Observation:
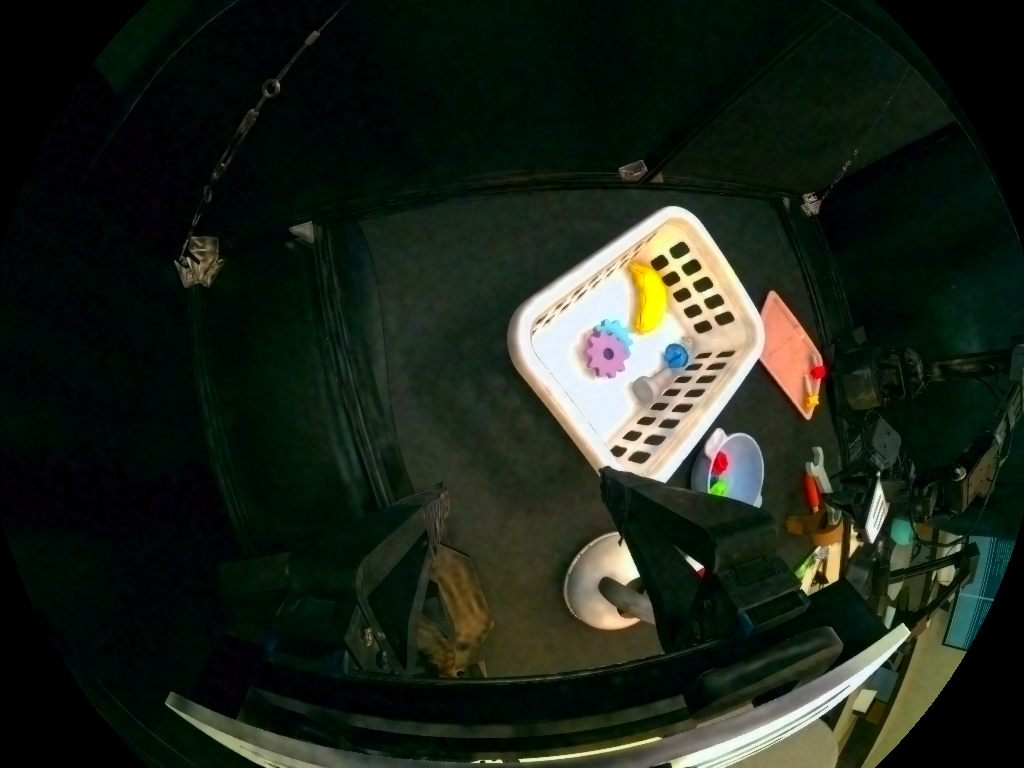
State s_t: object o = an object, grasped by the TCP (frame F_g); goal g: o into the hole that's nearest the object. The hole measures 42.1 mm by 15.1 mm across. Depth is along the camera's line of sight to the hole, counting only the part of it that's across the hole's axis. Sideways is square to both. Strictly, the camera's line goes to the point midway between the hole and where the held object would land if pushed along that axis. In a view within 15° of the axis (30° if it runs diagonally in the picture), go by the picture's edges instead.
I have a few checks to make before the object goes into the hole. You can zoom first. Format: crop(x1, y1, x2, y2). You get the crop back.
crop(790, 440, 910, 560)
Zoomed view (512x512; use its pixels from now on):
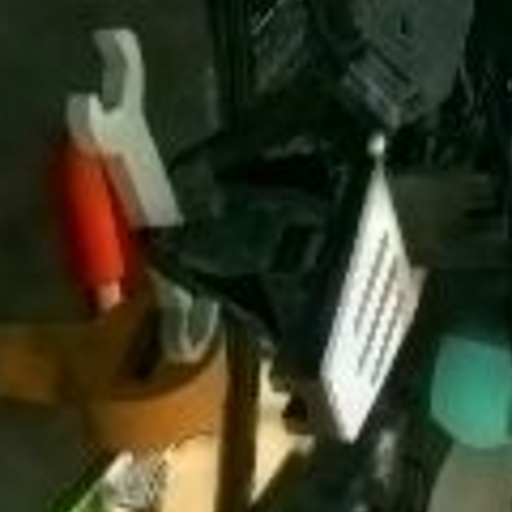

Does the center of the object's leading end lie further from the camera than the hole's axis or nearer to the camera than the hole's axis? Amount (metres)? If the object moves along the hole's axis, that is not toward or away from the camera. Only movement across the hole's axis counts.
Unclear from this view: probably between 0.0210 m nearer and 0.0090 m nearer. A closer look or another angle would help.

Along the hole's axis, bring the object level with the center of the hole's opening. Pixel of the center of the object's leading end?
(201, 353)

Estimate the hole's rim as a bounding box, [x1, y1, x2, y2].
[114, 310, 177, 380]

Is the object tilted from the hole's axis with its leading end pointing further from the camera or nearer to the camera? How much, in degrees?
Further, 12.6°

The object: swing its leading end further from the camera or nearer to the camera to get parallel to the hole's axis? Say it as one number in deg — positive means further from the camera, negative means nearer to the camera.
-12.6

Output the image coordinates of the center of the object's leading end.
(200, 339)

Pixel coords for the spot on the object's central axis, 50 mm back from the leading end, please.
(173, 265)

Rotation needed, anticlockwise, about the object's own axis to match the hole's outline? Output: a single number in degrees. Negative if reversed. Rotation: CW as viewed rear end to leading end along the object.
+6.9

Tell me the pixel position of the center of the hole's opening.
(146, 344)

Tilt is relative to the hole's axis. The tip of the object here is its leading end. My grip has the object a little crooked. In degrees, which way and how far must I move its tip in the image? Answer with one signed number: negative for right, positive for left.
9.6°

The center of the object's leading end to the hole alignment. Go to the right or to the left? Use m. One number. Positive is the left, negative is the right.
+0.0235

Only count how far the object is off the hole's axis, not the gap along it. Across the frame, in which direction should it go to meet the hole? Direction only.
left

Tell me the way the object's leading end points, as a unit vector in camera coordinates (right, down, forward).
[0.67, 0.74, 0.07]

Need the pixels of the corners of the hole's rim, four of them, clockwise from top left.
(146, 310), (177, 311), (146, 380), (114, 377)

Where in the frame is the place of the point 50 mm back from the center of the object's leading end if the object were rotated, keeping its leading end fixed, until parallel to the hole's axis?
(189, 239)

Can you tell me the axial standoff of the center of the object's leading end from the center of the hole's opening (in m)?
0.0071 m
